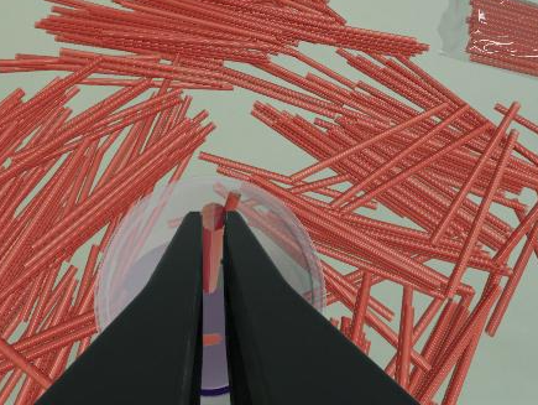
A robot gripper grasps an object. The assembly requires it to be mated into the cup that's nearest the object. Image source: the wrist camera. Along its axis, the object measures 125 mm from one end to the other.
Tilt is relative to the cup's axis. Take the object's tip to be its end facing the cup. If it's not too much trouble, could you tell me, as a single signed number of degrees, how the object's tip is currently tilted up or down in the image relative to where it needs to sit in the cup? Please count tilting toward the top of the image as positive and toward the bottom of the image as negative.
+3°

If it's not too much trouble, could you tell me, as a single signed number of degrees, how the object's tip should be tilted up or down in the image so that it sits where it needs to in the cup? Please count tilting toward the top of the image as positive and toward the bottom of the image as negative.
-3°
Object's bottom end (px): (209, 286)
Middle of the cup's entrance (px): (210, 286)
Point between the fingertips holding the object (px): (212, 233)
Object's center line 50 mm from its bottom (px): (210, 268)

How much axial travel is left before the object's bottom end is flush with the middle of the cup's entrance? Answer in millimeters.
Can't tell exactly from nearly end-on: probably 0 to 10 mm. A look from the side would help.
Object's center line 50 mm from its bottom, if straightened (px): (210, 259)
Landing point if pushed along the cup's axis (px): (209, 286)
